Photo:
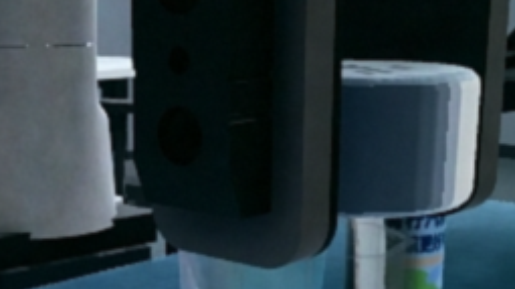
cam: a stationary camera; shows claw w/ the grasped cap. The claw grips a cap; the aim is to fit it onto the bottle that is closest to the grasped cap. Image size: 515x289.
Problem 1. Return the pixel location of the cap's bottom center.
[341, 195]

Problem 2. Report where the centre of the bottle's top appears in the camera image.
[310, 235]

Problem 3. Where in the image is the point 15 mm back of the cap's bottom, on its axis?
[347, 75]

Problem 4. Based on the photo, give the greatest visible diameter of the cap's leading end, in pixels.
251 px

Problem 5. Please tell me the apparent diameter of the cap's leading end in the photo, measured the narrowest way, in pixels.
46 px

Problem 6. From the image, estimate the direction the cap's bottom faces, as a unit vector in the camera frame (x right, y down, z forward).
[0.01, 0.98, 0.22]

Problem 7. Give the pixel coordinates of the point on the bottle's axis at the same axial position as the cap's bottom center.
[311, 199]

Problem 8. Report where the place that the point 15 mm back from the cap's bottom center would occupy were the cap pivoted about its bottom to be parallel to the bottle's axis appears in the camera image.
[347, 75]

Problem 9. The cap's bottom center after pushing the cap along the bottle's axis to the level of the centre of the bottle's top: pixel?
[340, 231]

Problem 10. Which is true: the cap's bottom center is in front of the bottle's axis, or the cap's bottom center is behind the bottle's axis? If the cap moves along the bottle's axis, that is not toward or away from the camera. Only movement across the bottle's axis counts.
Behind

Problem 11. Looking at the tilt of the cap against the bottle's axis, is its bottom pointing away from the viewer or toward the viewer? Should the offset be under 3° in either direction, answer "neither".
neither
